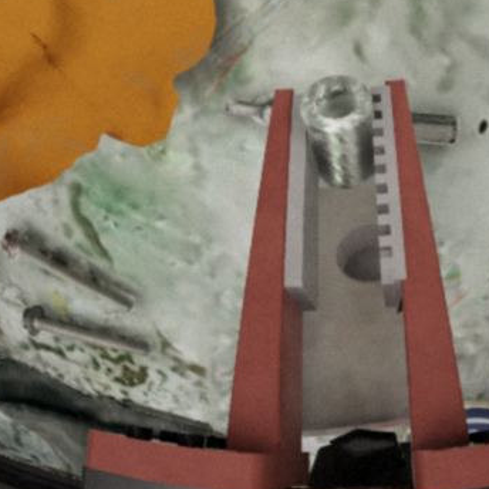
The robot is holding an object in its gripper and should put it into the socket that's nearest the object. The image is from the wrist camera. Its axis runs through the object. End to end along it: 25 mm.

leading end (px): (349, 165)
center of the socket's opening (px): (369, 254)
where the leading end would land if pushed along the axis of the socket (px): (364, 234)

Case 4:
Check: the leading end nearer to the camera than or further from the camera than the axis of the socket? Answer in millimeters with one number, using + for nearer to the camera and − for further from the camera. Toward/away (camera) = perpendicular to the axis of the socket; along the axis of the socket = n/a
-6

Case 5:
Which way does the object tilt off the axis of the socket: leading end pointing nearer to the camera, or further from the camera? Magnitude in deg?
further, 4.7 degrees
